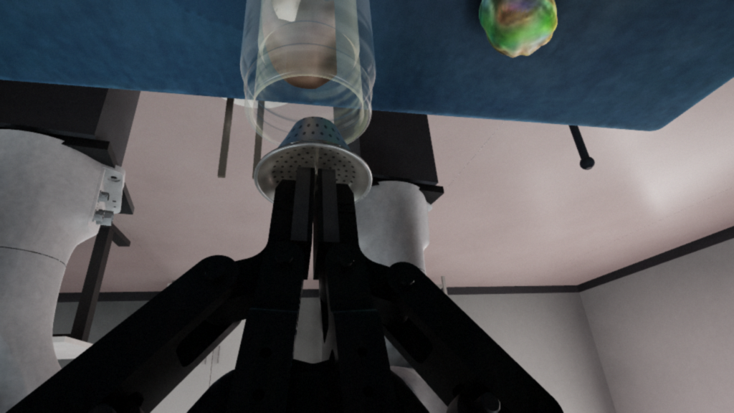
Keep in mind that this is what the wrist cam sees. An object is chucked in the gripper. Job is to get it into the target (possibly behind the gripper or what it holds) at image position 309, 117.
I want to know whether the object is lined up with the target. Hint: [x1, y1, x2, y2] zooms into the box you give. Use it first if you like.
[190, 0, 420, 230]
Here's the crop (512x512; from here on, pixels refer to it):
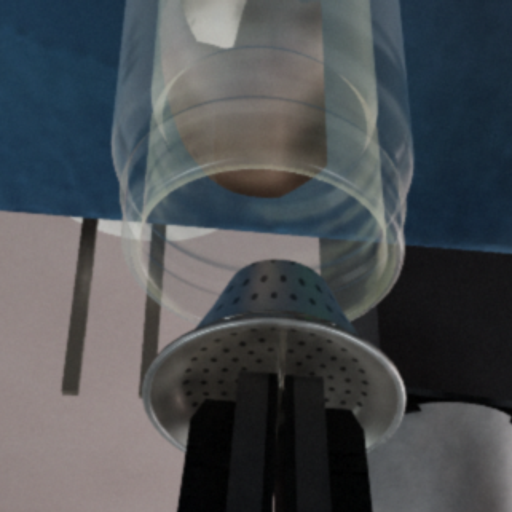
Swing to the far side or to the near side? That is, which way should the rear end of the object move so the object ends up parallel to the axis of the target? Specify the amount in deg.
far side, 7°
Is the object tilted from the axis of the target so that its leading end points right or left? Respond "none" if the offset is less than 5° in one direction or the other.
none
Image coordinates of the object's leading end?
(279, 296)
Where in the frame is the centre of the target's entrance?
(266, 262)
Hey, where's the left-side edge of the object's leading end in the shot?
(224, 294)
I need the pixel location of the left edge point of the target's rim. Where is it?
(139, 258)
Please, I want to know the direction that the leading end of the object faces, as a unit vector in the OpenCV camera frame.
[-0.06, -0.84, 0.54]
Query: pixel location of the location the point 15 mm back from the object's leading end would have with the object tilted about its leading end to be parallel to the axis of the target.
(279, 361)
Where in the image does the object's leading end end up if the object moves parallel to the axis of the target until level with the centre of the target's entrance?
(278, 263)
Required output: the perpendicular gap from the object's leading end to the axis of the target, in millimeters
2.5 mm
